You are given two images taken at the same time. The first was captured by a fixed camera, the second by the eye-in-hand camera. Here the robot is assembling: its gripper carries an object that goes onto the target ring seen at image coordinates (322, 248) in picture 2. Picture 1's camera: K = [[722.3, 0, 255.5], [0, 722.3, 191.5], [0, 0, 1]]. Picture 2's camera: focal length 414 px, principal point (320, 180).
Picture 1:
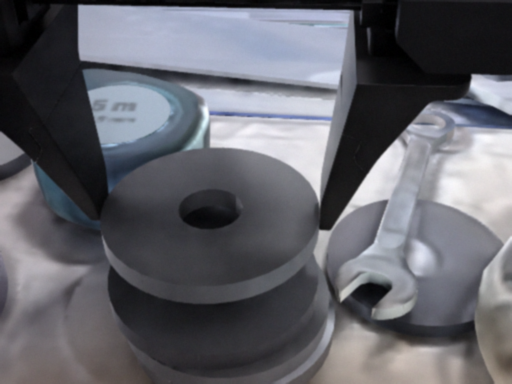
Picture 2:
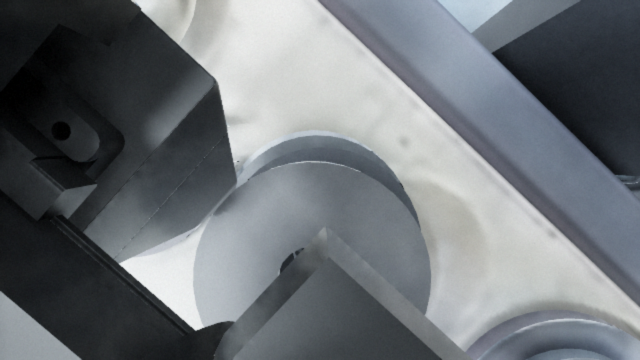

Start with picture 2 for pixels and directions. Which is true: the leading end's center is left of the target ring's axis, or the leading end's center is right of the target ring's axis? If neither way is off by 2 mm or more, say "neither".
Left
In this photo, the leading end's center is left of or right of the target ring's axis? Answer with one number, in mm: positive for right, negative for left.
-3.4
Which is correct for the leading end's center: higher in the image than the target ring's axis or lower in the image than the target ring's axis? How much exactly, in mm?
Lower, 4.8 mm
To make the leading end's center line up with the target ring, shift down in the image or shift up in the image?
Up
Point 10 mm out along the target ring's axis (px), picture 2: (322, 254)
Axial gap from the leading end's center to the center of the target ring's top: 16.3 mm
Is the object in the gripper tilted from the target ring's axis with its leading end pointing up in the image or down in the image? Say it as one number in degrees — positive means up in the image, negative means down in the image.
1
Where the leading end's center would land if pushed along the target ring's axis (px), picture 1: (213, 259)
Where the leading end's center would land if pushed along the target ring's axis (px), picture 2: (312, 261)
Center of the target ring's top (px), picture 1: (213, 271)
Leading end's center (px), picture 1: (211, 225)
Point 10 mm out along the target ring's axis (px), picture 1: (212, 250)
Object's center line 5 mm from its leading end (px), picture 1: (210, 214)
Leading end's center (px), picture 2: (312, 273)
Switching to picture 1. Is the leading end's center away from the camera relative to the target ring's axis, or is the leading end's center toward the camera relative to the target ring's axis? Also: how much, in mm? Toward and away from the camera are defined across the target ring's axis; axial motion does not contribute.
Away, 5.9 mm
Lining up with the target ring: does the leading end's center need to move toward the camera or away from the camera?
Toward
